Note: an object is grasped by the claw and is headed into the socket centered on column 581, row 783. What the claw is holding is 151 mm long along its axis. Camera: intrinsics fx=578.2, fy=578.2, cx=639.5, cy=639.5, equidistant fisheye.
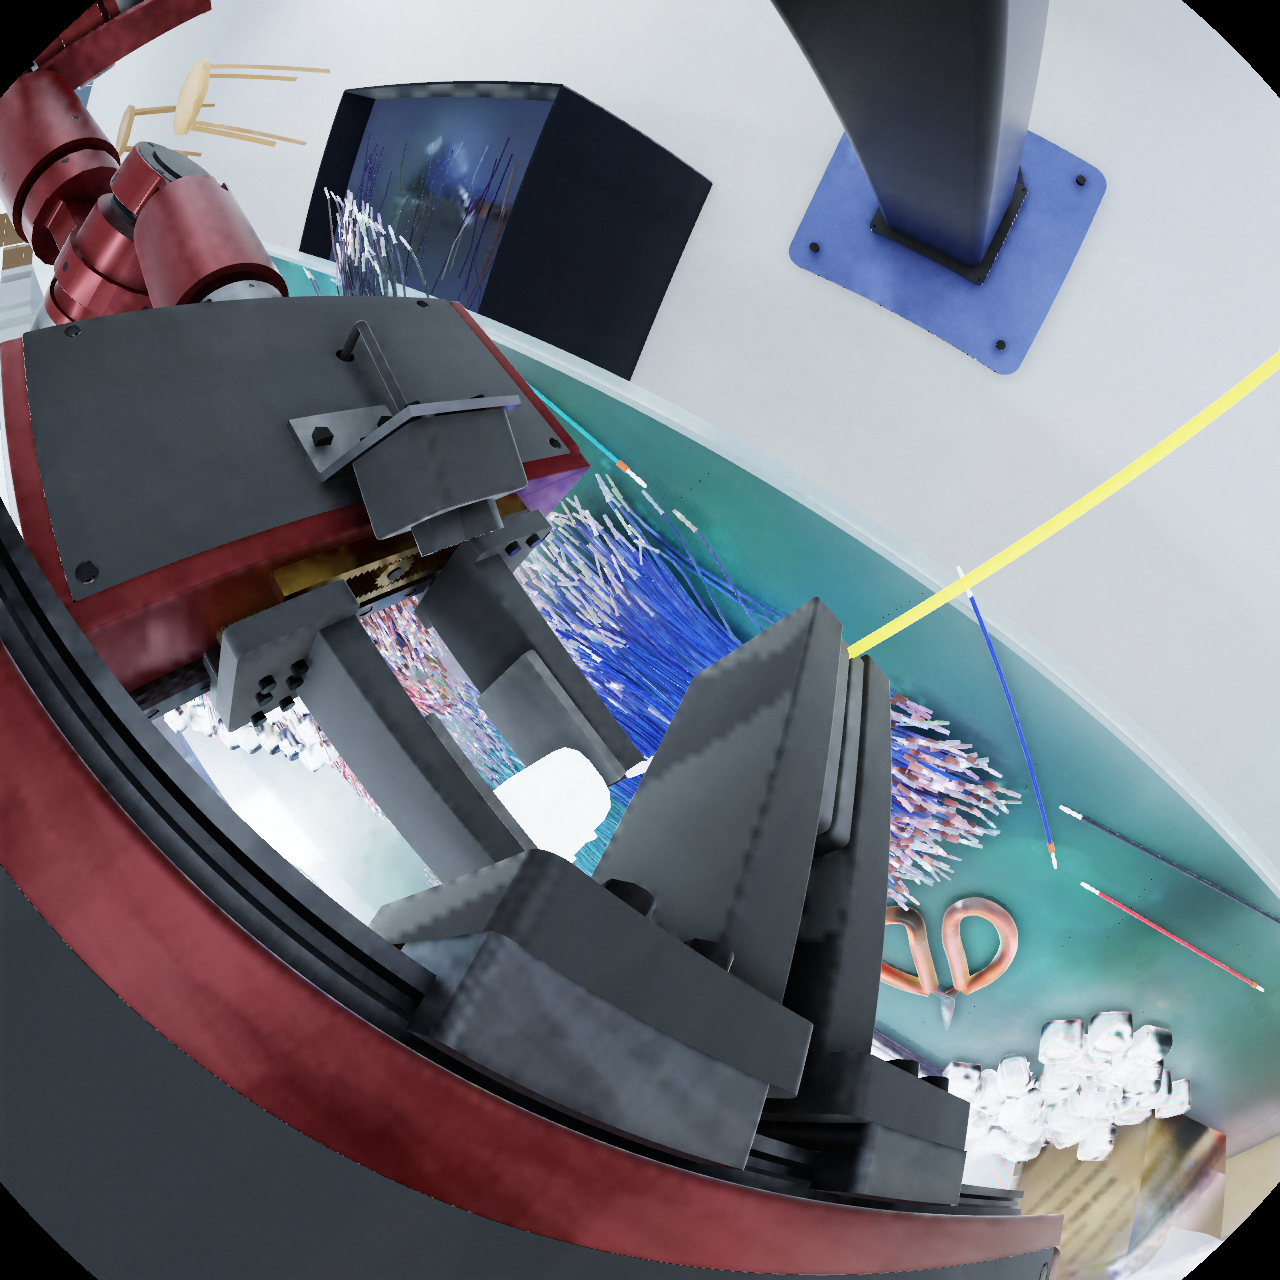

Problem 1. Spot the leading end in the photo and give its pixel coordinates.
(628, 774)
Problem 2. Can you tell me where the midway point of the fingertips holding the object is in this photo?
(788, 683)
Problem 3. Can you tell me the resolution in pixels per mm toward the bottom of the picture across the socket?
4.4
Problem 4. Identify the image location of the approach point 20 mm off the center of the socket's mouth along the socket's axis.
(638, 754)
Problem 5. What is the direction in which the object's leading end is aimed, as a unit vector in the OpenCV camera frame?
[-0.62, 0.47, 0.63]
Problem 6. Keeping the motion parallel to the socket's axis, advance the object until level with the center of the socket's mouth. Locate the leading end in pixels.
(593, 791)
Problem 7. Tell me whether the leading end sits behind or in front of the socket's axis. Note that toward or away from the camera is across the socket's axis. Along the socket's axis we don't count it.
Behind
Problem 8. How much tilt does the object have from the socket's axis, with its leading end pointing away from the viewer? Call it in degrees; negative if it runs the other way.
0.8
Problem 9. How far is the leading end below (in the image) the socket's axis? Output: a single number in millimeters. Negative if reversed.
3
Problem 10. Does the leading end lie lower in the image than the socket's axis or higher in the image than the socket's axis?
Lower
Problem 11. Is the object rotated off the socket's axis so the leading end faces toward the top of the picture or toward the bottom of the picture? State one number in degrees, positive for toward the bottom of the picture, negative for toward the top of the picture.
0.6
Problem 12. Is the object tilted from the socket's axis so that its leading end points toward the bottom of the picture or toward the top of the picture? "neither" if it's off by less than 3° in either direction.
neither
